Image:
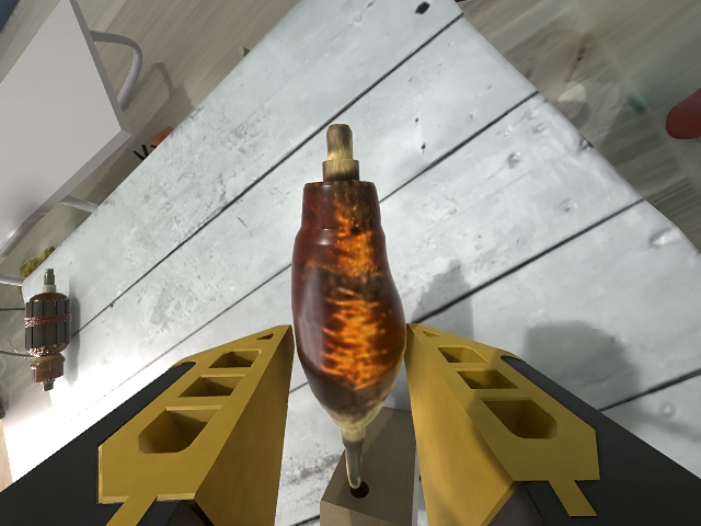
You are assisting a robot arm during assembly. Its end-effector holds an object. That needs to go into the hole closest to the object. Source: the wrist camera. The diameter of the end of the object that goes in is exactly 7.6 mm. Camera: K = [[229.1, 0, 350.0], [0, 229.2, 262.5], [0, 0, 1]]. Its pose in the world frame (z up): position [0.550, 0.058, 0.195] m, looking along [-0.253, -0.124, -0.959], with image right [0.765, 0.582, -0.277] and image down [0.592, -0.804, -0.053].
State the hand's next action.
Tilt the object's rear end 19° away from the camera, pivoting on its leading end. Shift the object 0.2 cm right. Then guide it straight in.
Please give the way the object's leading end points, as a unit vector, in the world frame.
[0.54, -0.78, -0.33]
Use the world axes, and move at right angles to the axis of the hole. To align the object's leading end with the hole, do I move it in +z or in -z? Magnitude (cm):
-z, 0.1 cm
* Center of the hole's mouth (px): (359, 489)
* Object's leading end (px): (355, 482)
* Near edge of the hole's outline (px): (359, 498)
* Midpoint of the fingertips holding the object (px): (349, 331)
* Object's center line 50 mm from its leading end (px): (349, 399)
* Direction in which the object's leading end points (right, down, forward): [0.05, 0.96, 0.28]
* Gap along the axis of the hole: 0.3 cm
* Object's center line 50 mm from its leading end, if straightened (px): (353, 375)
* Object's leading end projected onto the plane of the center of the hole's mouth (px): (355, 489)
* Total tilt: 20°
